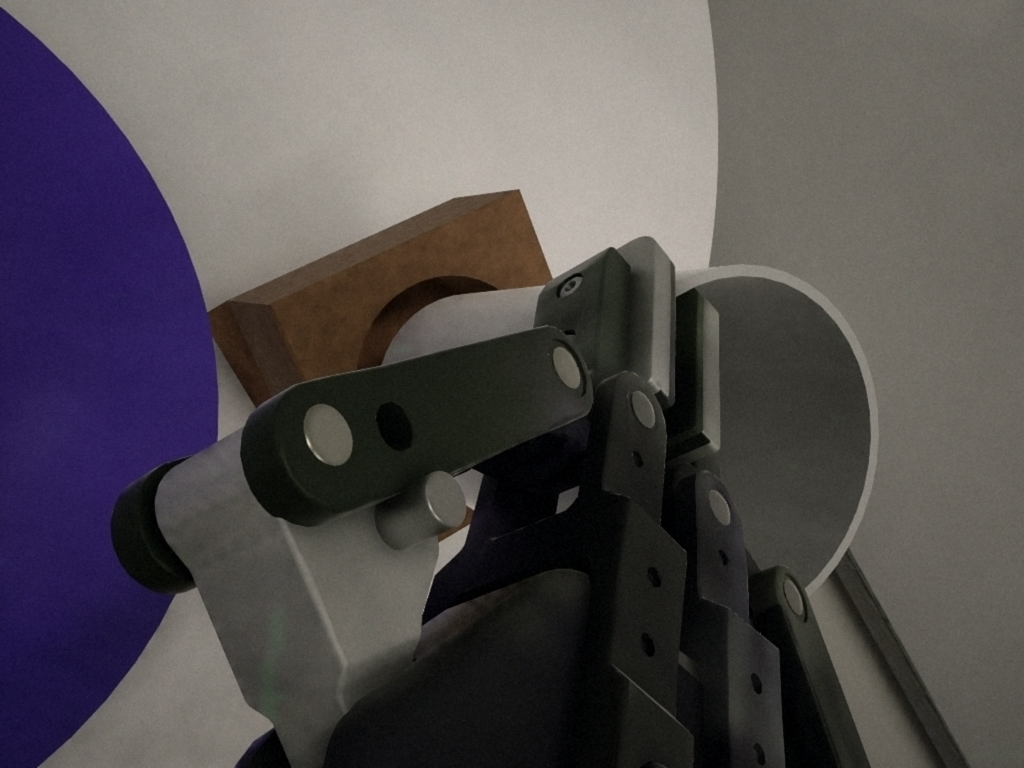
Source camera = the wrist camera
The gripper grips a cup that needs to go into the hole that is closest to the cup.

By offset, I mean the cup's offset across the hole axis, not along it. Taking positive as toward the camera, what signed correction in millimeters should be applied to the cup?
-4 mm

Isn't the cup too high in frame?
No
